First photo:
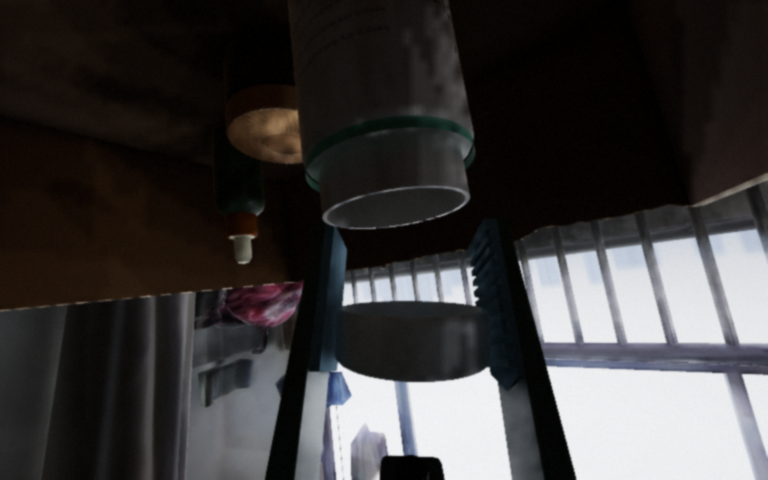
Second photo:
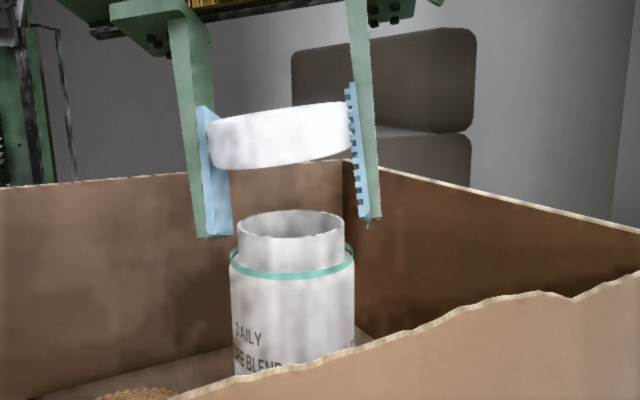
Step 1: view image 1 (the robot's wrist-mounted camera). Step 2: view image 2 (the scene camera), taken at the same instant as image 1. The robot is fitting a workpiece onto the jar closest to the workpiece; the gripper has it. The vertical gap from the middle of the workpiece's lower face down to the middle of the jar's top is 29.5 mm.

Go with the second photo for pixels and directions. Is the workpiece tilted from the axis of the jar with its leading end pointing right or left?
Right
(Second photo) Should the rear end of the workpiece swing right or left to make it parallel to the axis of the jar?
Right
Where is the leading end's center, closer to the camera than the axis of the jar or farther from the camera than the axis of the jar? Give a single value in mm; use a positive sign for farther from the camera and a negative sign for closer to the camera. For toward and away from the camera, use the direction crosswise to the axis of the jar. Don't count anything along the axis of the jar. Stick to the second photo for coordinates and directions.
-16.4
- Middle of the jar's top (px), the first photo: [395, 212]
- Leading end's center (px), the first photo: [410, 307]
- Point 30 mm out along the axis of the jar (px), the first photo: [410, 315]
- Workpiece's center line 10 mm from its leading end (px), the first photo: [410, 337]
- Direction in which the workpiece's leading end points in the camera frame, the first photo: [0.00, -0.99, 0.13]
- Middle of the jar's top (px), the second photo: [291, 222]
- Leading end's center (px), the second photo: [284, 155]
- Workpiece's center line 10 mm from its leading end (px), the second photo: [279, 127]
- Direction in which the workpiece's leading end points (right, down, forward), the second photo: [0.14, 0.97, 0.22]
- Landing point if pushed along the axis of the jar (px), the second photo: [286, 234]
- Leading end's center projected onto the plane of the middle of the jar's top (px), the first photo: [398, 223]
